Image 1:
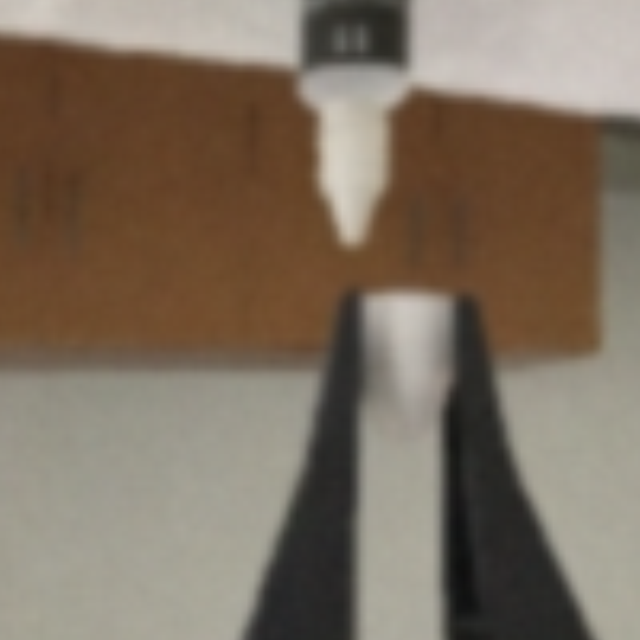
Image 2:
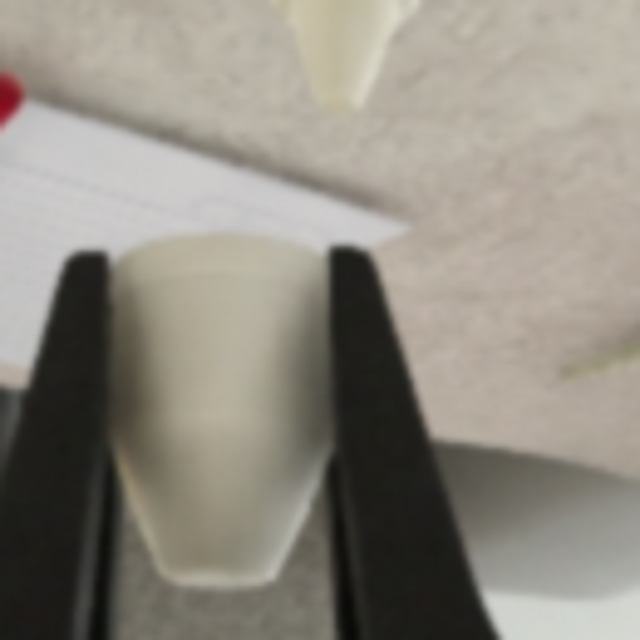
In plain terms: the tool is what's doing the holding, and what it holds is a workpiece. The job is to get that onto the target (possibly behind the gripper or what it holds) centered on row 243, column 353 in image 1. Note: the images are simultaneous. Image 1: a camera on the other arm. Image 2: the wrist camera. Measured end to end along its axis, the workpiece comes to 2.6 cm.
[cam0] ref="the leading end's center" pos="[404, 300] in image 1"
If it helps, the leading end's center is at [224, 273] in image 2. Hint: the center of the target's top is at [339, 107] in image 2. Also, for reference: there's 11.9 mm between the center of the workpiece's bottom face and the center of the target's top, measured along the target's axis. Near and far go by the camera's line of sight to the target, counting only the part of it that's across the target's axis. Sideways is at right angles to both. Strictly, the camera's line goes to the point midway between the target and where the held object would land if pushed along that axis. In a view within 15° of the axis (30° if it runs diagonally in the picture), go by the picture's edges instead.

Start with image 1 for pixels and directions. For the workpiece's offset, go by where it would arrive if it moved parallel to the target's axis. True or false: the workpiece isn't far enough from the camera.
True
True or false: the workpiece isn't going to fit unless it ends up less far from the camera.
False
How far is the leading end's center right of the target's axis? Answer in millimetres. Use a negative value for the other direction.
9.9
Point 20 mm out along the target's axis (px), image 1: [353, 351]
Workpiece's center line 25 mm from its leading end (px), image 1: [404, 438]
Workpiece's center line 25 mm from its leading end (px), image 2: [218, 571]
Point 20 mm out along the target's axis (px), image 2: [335, 338]
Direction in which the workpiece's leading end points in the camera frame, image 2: [0.03, -0.94, 0.35]
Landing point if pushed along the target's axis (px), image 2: [230, 145]
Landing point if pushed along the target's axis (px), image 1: [404, 235]
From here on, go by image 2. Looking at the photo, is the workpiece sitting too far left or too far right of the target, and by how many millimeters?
Too far left, 9.1 mm
